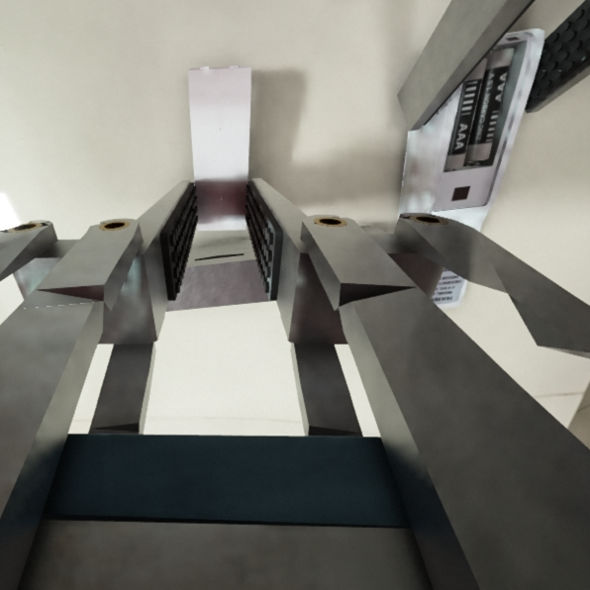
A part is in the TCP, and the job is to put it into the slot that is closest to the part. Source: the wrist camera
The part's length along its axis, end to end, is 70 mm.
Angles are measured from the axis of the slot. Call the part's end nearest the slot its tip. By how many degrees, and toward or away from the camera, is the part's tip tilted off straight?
8 degrees, away from the camera.

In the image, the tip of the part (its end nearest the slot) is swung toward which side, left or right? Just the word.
left

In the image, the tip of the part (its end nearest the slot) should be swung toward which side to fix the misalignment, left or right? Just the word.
right

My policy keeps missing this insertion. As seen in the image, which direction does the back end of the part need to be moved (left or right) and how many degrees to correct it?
Left, 6 degrees

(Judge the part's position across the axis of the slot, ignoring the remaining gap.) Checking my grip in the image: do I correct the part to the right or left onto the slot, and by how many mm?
Left, 3.3 mm

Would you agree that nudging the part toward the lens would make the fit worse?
No

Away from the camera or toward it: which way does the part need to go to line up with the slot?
toward
